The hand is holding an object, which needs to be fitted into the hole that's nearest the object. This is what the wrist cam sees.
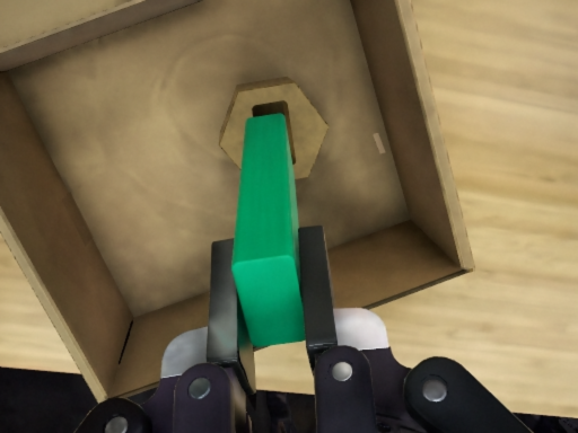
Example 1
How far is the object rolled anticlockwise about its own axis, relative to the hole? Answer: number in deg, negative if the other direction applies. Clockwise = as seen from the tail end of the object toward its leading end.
1
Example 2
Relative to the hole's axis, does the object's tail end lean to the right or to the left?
left
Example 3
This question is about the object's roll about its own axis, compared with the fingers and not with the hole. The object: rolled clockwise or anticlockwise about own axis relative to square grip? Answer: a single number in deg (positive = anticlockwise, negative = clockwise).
0
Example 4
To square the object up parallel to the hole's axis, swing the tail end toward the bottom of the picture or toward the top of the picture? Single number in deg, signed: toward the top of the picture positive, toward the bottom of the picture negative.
14
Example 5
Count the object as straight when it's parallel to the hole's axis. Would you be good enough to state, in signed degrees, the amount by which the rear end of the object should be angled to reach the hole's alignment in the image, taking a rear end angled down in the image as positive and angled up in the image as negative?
-14°
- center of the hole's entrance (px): (274, 135)
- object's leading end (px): (270, 149)
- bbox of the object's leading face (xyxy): [244, 112, 294, 183]
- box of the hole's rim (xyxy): [251, 99, 296, 170]
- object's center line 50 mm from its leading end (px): (271, 218)
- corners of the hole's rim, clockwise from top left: (251, 105), (287, 99), (296, 164), (262, 170)
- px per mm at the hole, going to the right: 2.2
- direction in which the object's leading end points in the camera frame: [-0.03, -0.54, 0.84]
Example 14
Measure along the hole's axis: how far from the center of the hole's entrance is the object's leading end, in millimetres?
Can't tell exactly when looking along the axis: probably 9 to 34 mm. A look from the side would help.
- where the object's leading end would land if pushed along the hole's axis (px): (265, 136)
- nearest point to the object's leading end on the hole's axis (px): (280, 149)
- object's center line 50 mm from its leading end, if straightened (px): (282, 182)
